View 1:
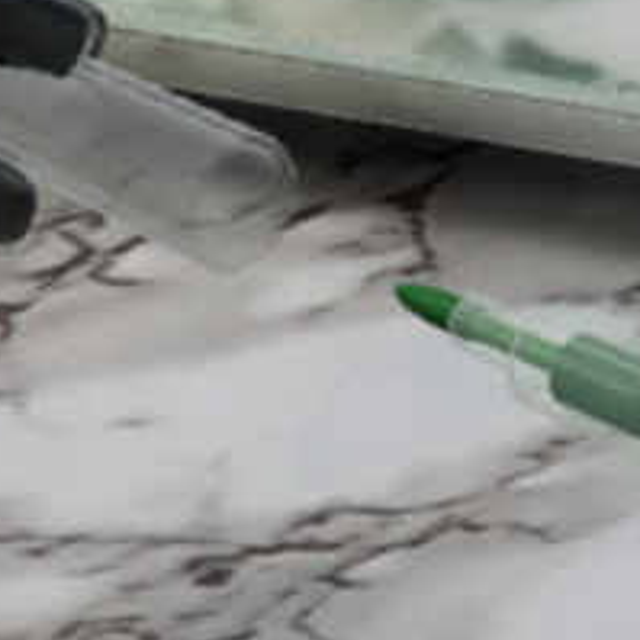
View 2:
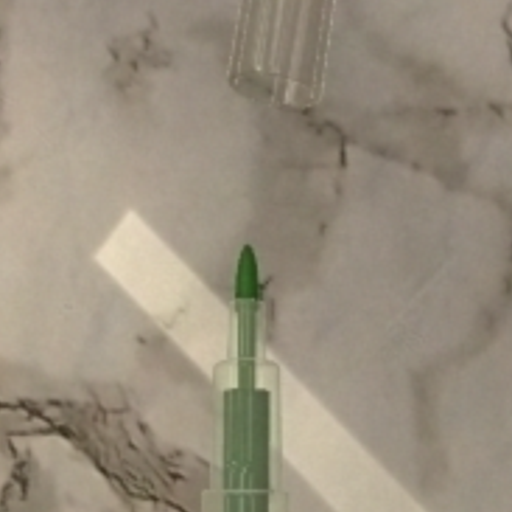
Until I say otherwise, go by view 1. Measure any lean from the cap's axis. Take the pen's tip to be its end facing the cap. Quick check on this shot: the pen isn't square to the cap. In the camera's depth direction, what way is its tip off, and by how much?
Toward the camera, 8°

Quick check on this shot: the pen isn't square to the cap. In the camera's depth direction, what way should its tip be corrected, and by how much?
Away from the camera, 8°
